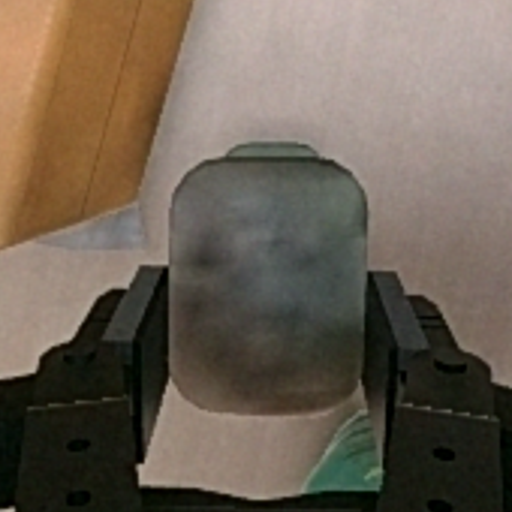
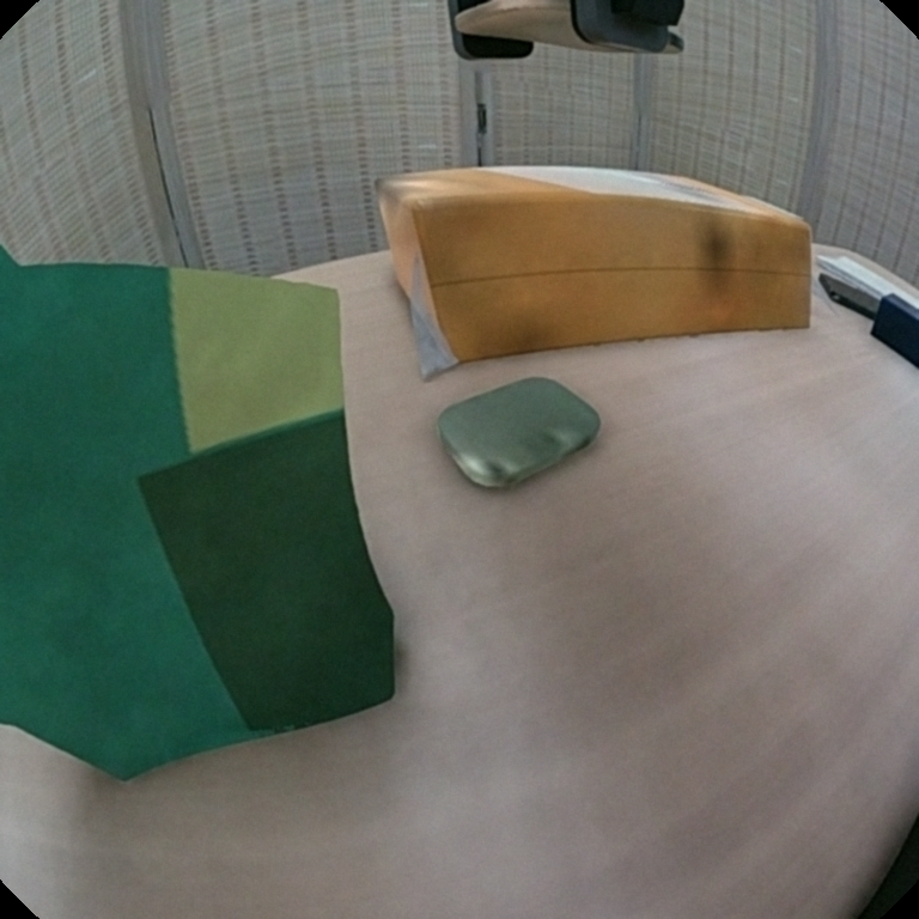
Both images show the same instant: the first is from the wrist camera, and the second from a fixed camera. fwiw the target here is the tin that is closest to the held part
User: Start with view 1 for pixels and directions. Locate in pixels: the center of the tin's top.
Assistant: (270, 217)

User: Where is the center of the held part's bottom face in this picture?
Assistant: (266, 284)

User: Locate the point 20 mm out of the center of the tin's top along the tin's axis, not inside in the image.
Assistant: (269, 230)

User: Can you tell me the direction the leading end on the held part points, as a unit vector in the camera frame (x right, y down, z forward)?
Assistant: [0.01, -0.13, 0.99]

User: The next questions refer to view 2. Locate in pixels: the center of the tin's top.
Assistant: (519, 417)

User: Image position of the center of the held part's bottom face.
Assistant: (573, 34)

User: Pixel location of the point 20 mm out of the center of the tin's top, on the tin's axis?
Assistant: (522, 368)

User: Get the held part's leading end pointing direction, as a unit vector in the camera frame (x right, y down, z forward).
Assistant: [0.04, 0.70, 0.71]

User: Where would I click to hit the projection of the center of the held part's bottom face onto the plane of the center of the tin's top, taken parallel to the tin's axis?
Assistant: (552, 408)

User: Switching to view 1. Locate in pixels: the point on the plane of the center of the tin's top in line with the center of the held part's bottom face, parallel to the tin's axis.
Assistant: (276, 182)

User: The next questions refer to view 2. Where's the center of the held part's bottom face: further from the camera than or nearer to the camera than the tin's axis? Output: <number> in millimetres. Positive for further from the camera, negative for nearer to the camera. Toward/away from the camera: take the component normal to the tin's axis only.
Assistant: 7
